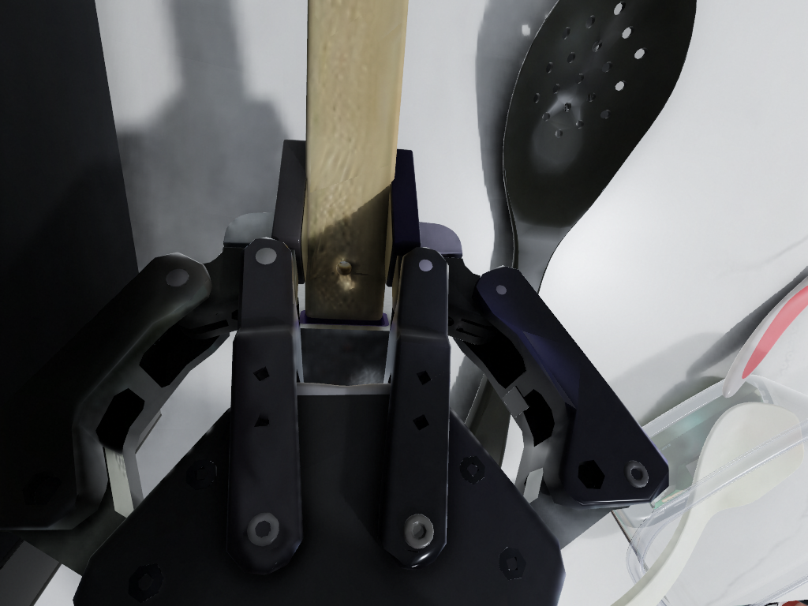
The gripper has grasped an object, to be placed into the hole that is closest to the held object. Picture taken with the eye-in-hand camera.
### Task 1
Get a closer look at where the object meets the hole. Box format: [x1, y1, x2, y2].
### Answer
[110, 10, 500, 400]
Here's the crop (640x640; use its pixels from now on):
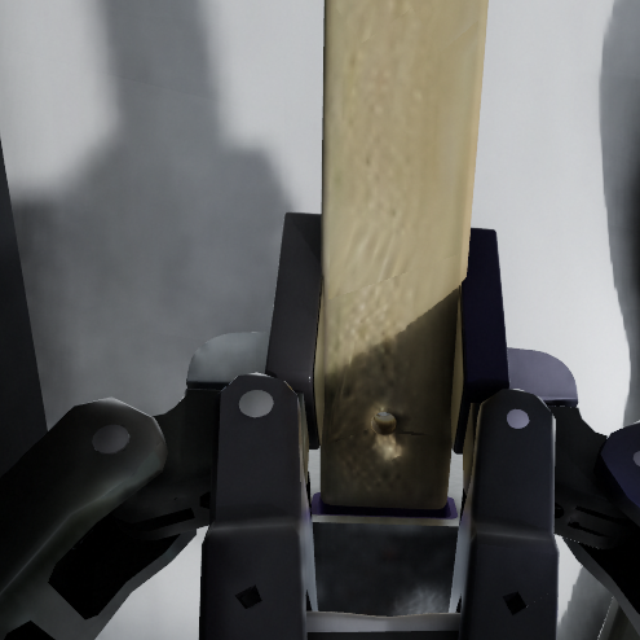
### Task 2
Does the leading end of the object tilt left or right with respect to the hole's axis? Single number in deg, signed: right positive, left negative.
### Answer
0
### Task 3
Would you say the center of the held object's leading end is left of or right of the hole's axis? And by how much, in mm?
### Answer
0.1 mm left
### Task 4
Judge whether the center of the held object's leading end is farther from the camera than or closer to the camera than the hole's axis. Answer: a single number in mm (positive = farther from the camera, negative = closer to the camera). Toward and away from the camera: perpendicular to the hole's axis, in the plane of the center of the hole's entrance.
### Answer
0.4
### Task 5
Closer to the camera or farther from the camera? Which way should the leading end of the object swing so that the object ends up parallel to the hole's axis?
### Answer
Closer
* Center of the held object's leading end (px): (384, 498)
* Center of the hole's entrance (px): (384, 505)
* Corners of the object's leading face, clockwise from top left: (324, 485), (442, 489), (446, 512), (321, 508)
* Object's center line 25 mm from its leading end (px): (390, 383)
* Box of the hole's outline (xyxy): [315, 492, 452, 518]
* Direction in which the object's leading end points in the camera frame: [-0.11, 0.89, 0.45]
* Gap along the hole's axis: 1.2 mm
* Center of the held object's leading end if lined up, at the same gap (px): (385, 499)
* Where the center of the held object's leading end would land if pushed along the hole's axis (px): (384, 504)
